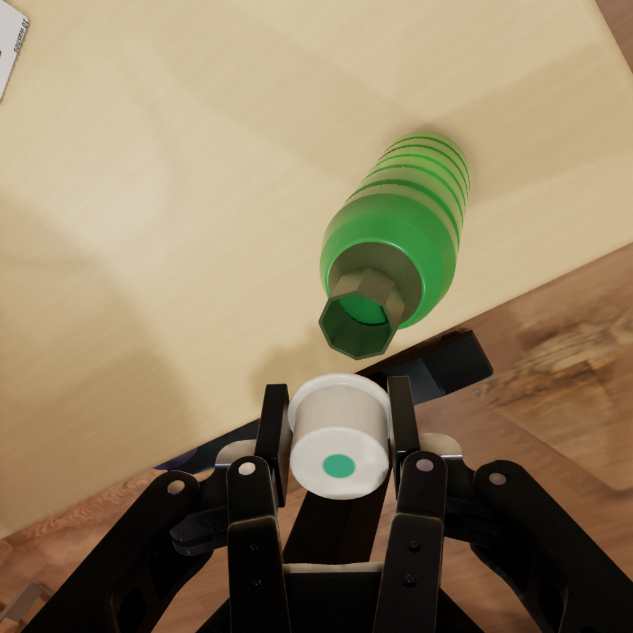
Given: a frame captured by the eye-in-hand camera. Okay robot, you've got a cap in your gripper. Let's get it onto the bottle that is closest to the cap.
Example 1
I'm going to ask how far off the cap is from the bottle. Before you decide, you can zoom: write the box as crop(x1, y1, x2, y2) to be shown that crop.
crop(220, 250, 460, 490)
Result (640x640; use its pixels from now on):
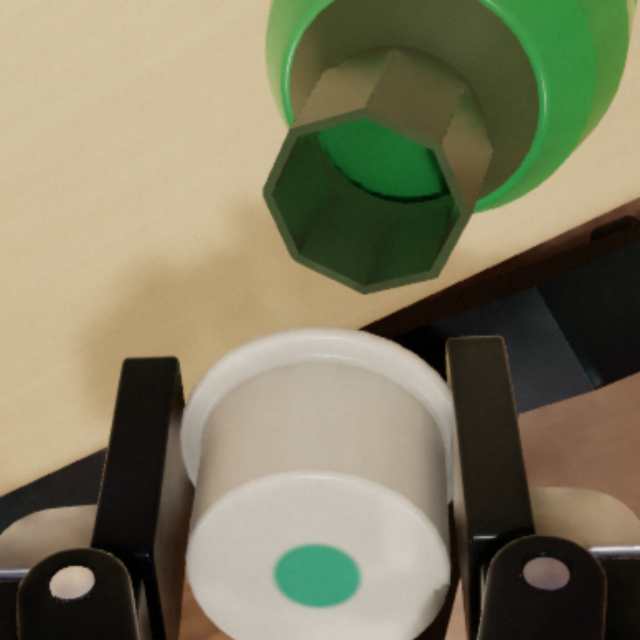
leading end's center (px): [323, 439]
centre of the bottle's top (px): [364, 204]
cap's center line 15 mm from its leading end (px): [319, 523]
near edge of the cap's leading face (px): [371, 329]
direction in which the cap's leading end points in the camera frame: [0.07, -0.52, 0.85]
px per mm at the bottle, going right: 7.3
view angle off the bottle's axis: 32°
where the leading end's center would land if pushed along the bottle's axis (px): [376, 307]
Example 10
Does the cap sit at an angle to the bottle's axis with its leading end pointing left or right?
left
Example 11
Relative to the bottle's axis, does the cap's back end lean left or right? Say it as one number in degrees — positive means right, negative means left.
12
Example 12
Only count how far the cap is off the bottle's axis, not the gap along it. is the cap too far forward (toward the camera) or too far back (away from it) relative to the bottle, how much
too far back, 15 mm
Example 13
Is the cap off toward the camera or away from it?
away
